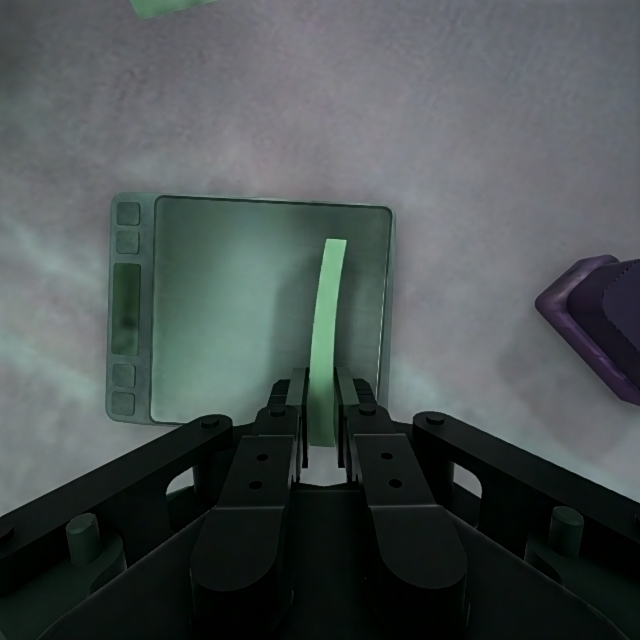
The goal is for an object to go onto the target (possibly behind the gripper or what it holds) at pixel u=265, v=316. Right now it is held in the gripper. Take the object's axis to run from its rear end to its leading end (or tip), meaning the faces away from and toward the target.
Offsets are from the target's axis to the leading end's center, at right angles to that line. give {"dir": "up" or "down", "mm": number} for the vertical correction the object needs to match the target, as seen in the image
{"dir": "up", "mm": 8.7}
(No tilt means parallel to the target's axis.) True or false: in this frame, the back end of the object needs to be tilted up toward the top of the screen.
True
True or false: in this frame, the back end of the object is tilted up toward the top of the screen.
False
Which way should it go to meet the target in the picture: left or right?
Left
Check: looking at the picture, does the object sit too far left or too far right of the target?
Too far right
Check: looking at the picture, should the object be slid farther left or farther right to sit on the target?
Farther left
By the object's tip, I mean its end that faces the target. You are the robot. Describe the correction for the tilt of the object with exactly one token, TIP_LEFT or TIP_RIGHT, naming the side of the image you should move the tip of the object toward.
TIP_RIGHT
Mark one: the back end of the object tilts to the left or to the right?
right
